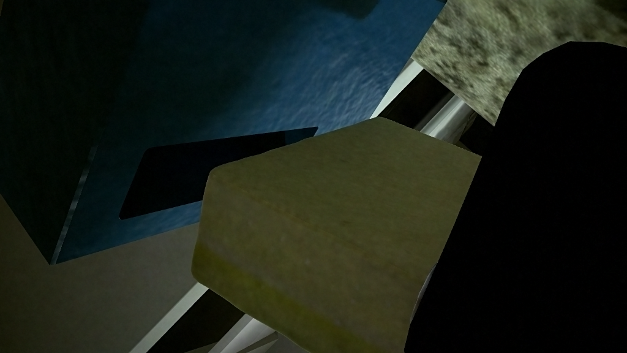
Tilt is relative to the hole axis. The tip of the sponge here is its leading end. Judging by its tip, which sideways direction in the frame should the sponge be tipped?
Right

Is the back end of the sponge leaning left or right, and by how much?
Right, 16.5°

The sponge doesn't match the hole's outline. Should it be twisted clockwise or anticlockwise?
clockwise

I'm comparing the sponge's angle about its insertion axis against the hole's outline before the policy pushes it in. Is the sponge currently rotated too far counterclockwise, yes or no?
Yes.

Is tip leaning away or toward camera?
away

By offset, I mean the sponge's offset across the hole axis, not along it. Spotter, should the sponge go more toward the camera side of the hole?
No

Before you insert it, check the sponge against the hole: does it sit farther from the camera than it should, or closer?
Closer

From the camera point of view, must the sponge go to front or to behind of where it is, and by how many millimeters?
To behind, 28.6 mm
